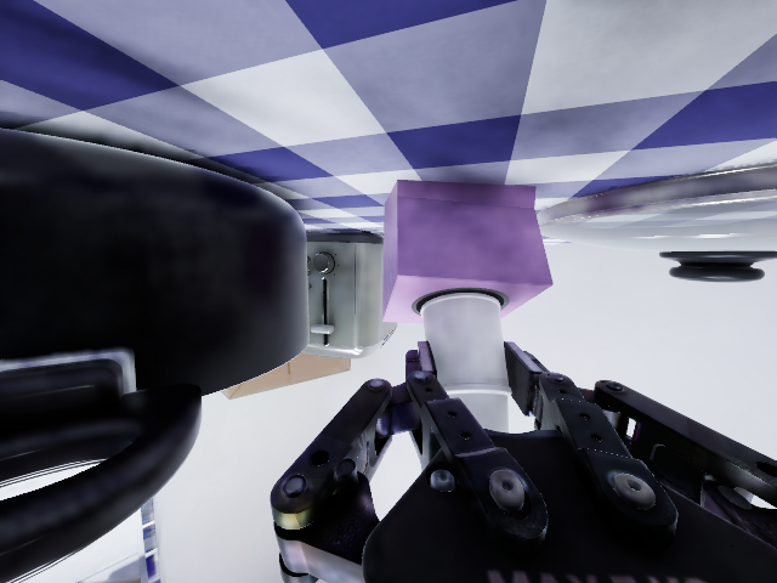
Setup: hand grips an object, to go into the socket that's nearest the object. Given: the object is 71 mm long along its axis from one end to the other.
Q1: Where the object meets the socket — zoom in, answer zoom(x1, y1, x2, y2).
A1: zoom(390, 260, 590, 460)
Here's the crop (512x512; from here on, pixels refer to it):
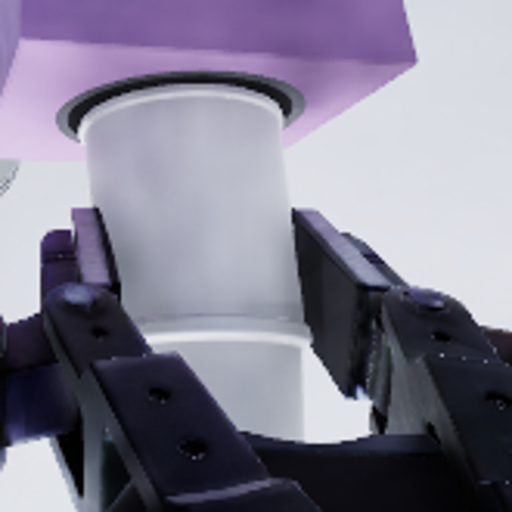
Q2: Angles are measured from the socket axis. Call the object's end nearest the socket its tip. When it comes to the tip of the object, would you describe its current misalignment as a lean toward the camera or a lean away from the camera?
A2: Away
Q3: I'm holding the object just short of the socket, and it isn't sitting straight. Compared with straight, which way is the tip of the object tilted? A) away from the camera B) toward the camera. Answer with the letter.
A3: A
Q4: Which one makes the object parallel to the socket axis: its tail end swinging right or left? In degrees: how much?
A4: 1° left
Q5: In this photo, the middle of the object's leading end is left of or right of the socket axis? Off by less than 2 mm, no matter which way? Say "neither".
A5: neither
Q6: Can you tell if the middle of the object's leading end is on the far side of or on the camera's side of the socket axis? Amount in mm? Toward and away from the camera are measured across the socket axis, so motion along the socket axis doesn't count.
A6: 3.0 mm to the camera's side
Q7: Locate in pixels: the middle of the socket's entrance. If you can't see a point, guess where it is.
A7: (176, 118)
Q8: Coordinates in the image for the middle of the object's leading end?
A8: (178, 125)
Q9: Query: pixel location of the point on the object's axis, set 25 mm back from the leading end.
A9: (190, 230)
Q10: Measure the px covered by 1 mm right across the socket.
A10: 4.3
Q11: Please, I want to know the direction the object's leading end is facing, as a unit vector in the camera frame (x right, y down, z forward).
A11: [0.01, -0.89, 0.45]
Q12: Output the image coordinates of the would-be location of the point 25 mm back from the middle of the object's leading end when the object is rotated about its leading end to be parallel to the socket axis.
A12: (188, 232)
